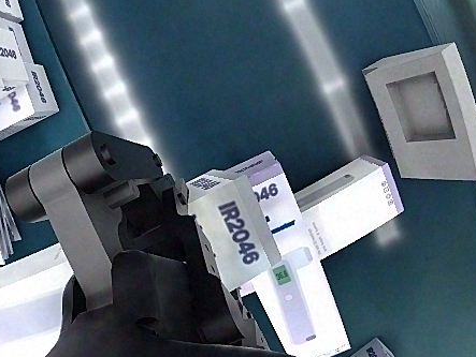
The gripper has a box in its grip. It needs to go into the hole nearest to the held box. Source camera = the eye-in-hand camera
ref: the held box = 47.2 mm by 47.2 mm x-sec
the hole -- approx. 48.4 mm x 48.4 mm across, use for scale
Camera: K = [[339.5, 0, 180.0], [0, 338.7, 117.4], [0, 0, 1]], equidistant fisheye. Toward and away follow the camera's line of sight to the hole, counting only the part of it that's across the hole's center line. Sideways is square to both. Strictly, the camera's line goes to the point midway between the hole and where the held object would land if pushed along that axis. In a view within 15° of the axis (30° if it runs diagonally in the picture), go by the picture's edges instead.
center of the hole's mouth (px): (420, 109)
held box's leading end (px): (246, 210)
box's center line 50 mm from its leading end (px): (160, 256)
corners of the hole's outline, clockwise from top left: (385, 84), (434, 70), (456, 138), (406, 142)
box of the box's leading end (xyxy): [214, 168, 283, 259]
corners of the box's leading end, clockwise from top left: (214, 168), (246, 173), (283, 259), (245, 237)
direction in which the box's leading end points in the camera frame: [0.88, -0.41, 0.23]
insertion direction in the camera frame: [0.88, -0.41, 0.22]
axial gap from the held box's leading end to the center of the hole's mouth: 145.7 mm
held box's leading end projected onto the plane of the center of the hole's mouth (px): (411, 101)
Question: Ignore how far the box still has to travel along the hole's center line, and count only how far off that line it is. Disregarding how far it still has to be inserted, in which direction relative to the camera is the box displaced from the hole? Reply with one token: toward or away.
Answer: away
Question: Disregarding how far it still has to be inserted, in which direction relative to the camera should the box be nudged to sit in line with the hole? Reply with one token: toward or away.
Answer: toward
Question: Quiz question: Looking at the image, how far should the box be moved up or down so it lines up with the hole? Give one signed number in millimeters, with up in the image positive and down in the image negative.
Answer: -8.6 mm
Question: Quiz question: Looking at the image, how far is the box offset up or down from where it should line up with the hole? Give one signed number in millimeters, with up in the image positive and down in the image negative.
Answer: +8.6 mm
